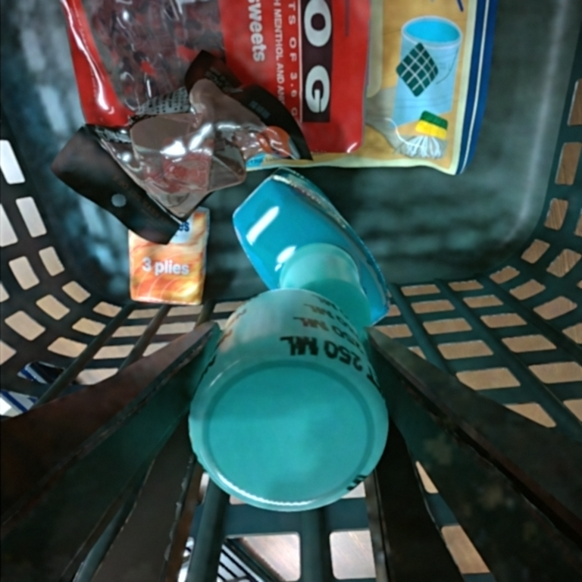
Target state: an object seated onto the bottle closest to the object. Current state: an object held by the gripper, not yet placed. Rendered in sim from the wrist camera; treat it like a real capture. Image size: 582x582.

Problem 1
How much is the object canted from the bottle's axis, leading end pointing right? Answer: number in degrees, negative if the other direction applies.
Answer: -1

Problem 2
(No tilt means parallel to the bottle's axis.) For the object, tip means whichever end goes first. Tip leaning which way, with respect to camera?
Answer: Away from the camera.

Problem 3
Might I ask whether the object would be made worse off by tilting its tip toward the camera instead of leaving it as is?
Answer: No

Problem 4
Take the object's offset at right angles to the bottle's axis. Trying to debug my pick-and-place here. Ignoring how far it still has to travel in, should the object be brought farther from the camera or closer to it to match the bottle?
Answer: Closer

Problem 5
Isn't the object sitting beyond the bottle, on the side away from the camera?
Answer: Yes

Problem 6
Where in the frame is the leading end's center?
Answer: (289,353)

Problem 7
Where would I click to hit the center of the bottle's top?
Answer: (327,322)

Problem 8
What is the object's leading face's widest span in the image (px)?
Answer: 138 px

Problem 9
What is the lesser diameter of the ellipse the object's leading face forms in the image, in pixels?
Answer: 126 px

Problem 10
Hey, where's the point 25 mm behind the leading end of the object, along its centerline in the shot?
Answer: (288,423)

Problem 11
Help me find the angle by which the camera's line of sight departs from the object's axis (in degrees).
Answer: 26°

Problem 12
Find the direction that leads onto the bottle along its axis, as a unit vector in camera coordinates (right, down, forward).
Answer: [0.01, -0.40, 0.91]

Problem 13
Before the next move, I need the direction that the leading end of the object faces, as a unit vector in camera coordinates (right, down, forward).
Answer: [0.00, -0.25, 0.97]

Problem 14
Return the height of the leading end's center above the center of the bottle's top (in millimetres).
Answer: 10.8 mm

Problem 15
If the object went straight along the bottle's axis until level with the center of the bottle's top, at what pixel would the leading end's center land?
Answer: (289,330)
